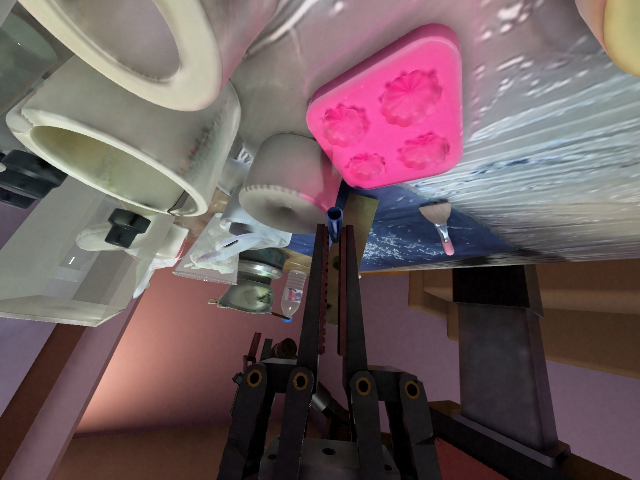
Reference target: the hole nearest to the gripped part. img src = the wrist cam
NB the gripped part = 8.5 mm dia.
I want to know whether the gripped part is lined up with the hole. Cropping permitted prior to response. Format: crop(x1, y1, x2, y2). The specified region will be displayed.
crop(300, 190, 400, 290)
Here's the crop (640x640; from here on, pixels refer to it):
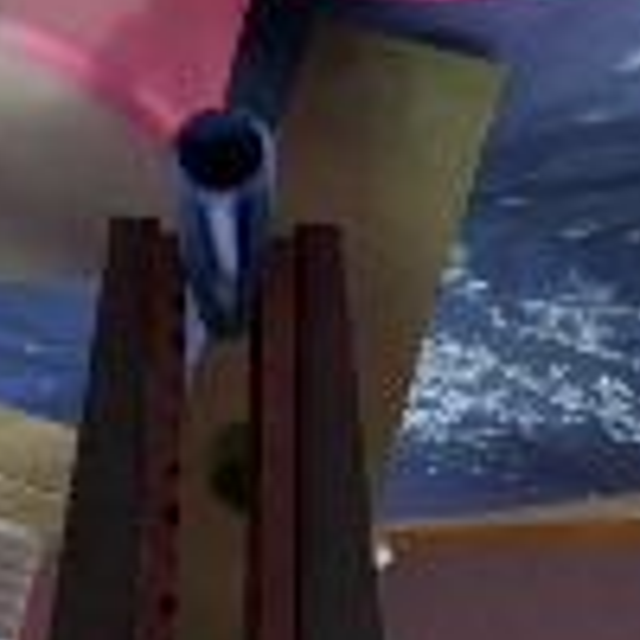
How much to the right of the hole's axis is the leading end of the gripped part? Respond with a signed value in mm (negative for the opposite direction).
-5
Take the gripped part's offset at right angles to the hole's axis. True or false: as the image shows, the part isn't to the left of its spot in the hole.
False
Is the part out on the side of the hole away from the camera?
Yes
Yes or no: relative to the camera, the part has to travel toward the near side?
Yes
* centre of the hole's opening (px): (252, 464)
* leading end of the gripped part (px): (227, 316)
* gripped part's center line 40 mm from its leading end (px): (221, 152)
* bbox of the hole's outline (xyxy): [204, 419, 299, 511]
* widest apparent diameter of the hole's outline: 97 px
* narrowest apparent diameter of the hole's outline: 92 px
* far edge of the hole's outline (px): (255, 418)
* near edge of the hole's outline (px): (248, 512)
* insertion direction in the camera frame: [0.06, 0.36, 0.93]
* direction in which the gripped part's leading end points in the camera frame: [0.09, 0.33, 0.94]
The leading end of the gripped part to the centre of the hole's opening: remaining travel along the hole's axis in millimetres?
Hard to tell from nearly end-on: probably 36 to 55 mm. A look from the side would settle it.
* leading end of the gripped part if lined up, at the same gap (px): (264, 369)
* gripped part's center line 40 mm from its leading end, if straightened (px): (234, 139)
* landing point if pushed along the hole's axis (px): (222, 422)
